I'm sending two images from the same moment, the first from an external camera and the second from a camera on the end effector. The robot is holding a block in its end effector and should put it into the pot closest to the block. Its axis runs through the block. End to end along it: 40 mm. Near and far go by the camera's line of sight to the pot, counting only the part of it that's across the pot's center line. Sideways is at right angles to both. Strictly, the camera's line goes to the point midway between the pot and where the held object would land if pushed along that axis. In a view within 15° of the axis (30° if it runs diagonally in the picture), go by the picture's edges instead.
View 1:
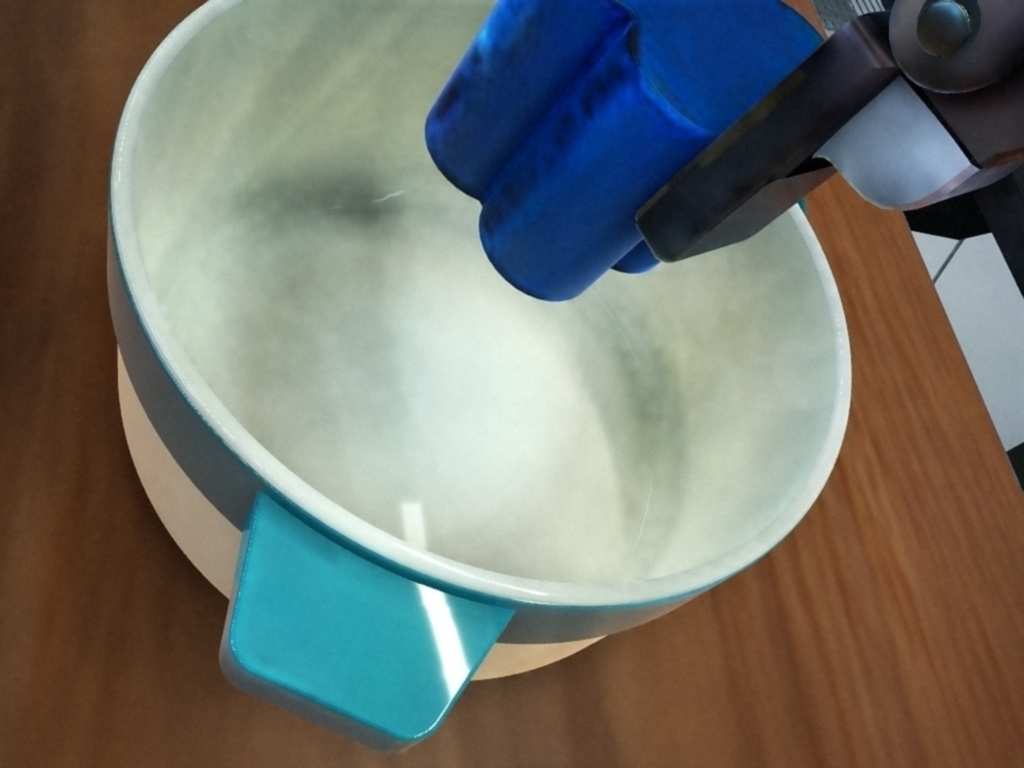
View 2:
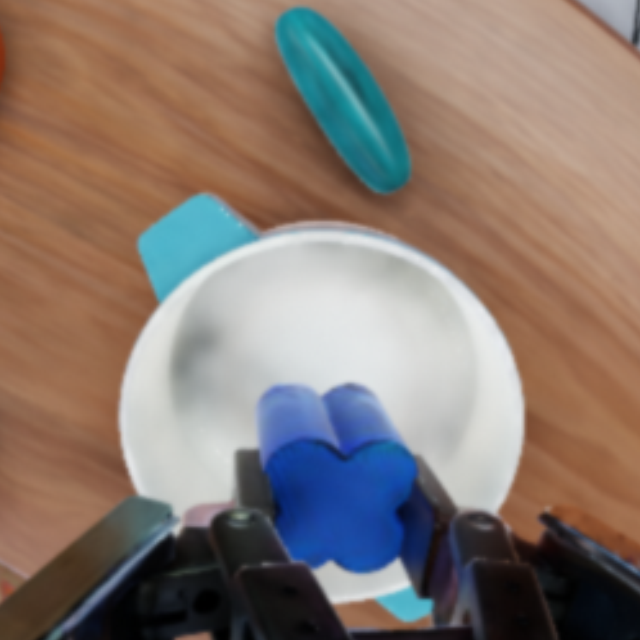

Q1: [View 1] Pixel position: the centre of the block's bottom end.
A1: (550, 186)

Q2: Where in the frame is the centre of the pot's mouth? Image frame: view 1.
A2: (529, 222)

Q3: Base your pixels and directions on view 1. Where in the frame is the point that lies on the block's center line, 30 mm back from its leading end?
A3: (663, 59)

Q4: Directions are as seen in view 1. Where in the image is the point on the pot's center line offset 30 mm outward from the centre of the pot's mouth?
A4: (615, 80)

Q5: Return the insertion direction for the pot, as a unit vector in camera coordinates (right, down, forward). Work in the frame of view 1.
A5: [-0.37, 0.50, 0.79]

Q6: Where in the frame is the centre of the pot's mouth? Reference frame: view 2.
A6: (321, 441)

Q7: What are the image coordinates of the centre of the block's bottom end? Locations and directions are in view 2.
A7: (316, 441)

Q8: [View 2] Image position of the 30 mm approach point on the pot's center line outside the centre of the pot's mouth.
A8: (320, 490)

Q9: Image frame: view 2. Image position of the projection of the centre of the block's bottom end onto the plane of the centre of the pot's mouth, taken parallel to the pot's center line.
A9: (316, 433)

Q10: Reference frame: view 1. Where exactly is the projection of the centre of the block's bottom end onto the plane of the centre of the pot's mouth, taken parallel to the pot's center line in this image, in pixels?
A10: (535, 211)

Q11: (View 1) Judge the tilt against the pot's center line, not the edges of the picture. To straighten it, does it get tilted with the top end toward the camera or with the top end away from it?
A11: Top away

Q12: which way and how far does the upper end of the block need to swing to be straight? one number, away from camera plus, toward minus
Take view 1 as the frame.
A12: +3°

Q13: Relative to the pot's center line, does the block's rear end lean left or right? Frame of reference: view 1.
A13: Right

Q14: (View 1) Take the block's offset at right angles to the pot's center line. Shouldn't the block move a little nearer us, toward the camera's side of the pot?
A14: Yes

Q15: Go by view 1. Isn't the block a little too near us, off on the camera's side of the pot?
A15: No

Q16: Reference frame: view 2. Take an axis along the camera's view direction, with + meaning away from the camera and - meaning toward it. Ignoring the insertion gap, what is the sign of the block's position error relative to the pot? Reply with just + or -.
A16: -

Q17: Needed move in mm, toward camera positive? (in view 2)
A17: -2.6 mm
